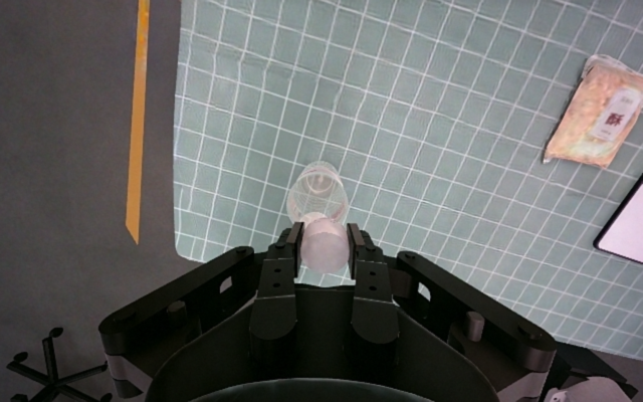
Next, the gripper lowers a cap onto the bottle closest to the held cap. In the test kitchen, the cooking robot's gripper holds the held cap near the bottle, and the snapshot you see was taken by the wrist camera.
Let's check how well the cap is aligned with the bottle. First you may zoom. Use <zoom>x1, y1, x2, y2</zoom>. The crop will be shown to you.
<zoom>280, 170, 390, 280</zoom>
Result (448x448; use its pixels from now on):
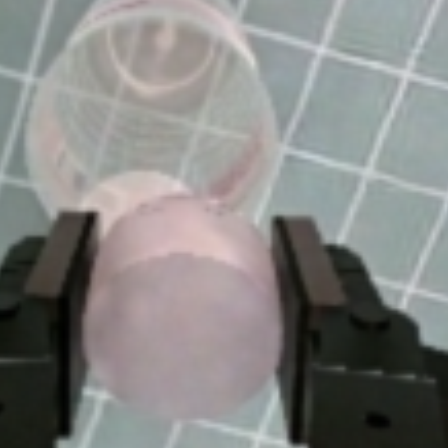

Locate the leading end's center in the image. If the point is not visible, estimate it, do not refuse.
[183, 273]

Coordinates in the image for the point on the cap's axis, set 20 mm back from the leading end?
[182, 338]

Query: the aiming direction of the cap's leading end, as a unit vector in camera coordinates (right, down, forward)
[0.03, -0.34, 0.94]

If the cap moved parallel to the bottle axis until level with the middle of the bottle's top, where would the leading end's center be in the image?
[183, 233]

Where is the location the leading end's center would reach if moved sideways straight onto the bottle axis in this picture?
[137, 274]

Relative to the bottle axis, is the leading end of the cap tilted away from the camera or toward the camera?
Toward

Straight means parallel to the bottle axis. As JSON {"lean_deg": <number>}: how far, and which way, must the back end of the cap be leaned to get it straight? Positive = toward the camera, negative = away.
{"lean_deg": 4}

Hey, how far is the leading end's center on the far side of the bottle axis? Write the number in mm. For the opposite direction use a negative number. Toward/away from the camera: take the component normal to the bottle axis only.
-0.6

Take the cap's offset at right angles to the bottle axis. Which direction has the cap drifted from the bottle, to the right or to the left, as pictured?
It has drifted to the right.
